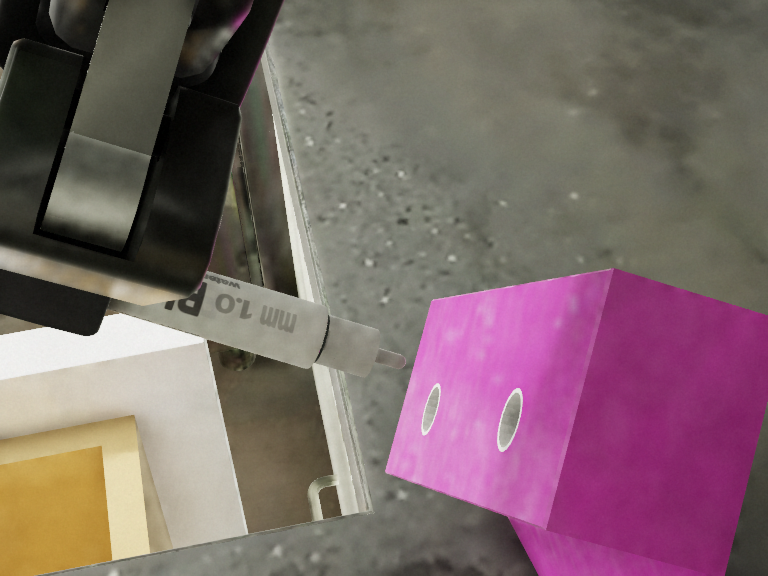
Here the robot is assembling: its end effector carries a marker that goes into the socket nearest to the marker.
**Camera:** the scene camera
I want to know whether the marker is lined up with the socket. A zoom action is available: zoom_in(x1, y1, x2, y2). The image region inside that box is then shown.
zoom_in(160, 106, 630, 576)
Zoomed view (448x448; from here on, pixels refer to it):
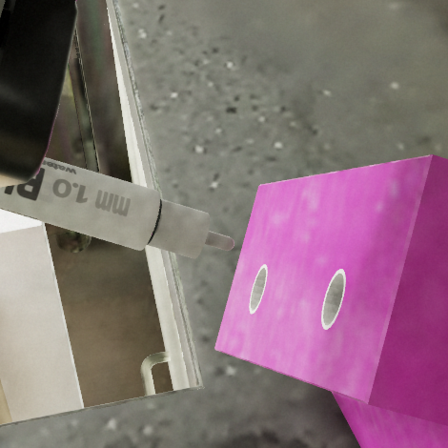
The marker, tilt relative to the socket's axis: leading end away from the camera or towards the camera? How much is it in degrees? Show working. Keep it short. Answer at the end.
If it were straight, the marker would be seen about 78° from end-on
It's seen about 74° from end-on
Its rear end leans 78 - 74 = 4° towards the camera, so its leading end points away from the camera
Final answer: away, 4 degrees
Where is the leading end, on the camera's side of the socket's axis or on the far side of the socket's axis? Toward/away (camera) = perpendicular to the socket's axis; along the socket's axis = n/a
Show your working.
Leading end at (233, 245), socket at (333, 299)
Gap along the axis ≈ 24.8 mm
Pushed straight in, it lands at (351, 279)
Its miss has a component of 11.8 px towards the camera
Scale that way ≈ 1.43 px/mm
Offset = 11.8 / 1.43 = 8.3 mm
Final answer: camera's side
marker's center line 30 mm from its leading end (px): (88, 202)
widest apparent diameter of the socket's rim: 54 px
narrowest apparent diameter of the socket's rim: 15 px
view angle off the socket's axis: 74 degrees
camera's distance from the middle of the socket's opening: 29.2 cm
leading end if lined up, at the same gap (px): (218, 266)
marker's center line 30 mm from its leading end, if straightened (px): (86, 203)
